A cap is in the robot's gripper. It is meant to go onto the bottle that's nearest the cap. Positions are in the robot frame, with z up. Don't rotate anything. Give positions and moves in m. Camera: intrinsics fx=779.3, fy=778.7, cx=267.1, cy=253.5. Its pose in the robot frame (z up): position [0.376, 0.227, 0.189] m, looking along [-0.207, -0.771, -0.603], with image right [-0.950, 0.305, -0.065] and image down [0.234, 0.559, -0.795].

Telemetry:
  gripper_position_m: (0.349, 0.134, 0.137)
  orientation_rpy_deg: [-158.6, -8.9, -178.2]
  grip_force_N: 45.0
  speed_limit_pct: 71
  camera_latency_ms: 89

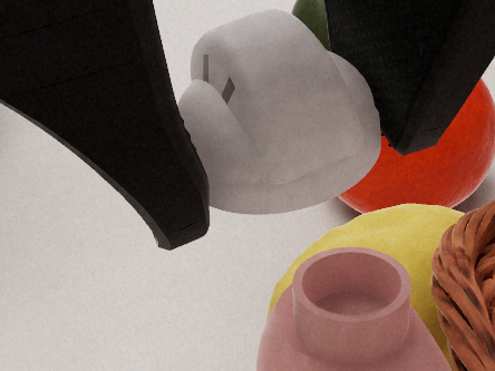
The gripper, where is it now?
(0.349, 0.134, 0.137)
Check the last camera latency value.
89 ms
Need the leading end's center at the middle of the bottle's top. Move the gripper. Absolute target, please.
(0.339, 0.135, 0.112)
